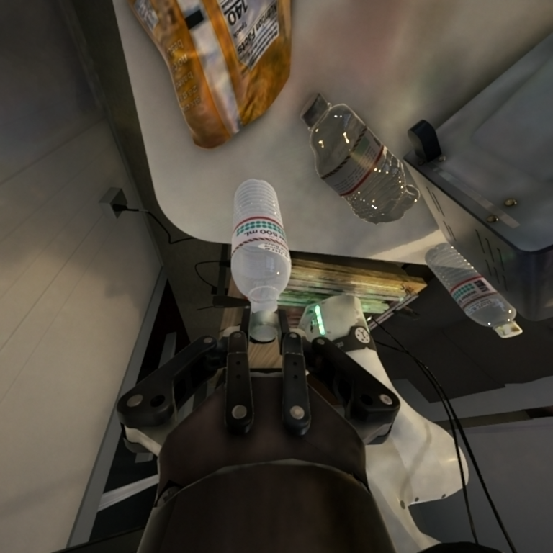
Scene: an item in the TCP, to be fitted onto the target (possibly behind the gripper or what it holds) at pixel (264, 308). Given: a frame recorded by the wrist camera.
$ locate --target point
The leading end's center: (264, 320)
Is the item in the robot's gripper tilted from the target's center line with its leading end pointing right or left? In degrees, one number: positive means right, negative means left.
5
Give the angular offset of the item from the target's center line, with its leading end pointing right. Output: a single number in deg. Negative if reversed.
5
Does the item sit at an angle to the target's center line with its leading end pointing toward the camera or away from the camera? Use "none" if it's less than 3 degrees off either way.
Away
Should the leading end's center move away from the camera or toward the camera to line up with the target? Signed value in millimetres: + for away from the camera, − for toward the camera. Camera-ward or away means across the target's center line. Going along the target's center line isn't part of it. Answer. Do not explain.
-9.9
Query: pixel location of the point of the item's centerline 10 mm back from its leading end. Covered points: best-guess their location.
(264, 329)
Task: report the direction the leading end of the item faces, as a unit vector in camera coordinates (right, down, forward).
[-0.02, -0.62, 0.79]
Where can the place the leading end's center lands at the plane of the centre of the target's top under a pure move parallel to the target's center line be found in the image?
(264, 313)
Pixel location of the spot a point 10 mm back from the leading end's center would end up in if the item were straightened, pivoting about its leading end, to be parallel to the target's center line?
(265, 330)
